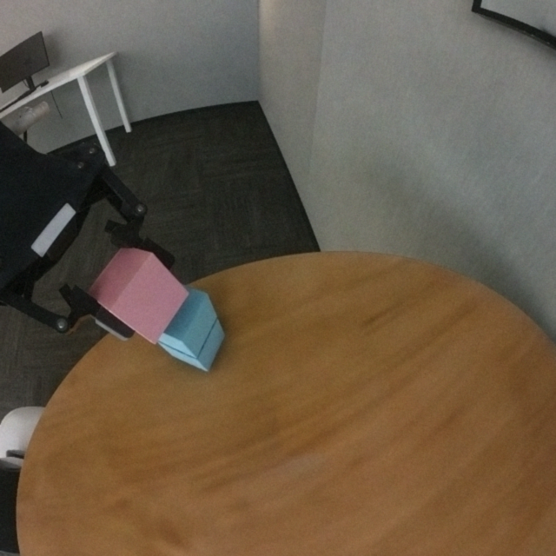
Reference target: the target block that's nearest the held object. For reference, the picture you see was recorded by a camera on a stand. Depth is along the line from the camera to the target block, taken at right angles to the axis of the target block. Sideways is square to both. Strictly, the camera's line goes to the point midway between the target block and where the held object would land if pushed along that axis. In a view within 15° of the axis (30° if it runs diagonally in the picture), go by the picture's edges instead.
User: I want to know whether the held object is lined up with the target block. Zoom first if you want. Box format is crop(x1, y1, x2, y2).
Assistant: crop(80, 230, 220, 370)
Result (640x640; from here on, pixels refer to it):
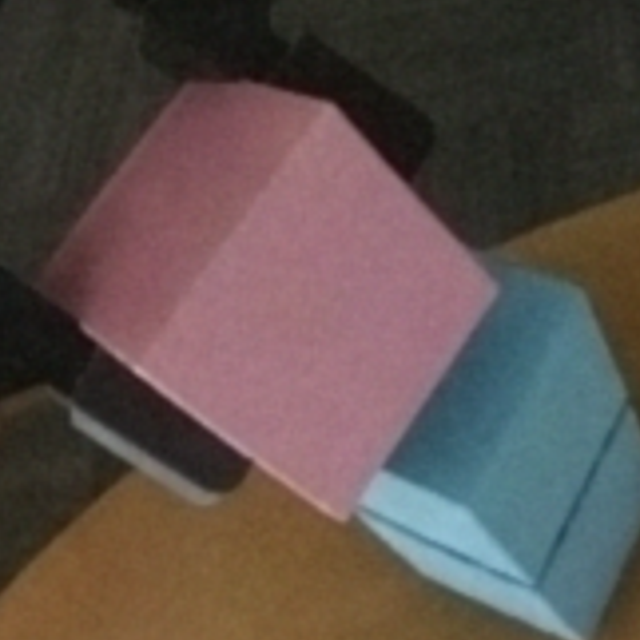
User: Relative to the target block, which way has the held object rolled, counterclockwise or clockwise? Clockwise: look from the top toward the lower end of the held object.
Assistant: Clockwise
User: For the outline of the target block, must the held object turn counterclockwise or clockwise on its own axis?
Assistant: Counterclockwise
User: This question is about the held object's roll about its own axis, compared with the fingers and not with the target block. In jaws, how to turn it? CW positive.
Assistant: -8.0°
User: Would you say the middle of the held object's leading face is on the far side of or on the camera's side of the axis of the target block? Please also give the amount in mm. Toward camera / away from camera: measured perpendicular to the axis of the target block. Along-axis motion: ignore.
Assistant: Camera's side, 1 mm
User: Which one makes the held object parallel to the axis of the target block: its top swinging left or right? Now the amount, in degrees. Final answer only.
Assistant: Right, 9.3°
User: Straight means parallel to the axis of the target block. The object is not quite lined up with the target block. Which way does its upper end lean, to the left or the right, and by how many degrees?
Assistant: To the left, 9.3°
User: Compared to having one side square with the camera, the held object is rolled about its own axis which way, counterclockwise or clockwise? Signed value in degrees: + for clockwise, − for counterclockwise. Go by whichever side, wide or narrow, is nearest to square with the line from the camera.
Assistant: -7.6
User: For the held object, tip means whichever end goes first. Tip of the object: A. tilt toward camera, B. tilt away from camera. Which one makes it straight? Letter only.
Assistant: B
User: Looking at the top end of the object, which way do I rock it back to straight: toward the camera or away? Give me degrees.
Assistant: Toward the camera, 18.0°
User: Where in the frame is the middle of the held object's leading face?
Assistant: [348, 363]
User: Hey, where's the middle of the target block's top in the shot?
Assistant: [417, 349]
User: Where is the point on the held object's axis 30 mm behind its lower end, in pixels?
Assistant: [167, 199]
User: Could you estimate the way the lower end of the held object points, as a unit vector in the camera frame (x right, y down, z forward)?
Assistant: [0.31, 0.59, 0.74]
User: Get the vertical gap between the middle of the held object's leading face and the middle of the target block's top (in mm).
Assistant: 7 mm
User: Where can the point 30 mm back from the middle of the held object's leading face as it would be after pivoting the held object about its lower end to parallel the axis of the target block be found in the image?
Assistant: [235, 217]
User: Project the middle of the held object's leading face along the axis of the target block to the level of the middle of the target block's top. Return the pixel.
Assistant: [370, 391]
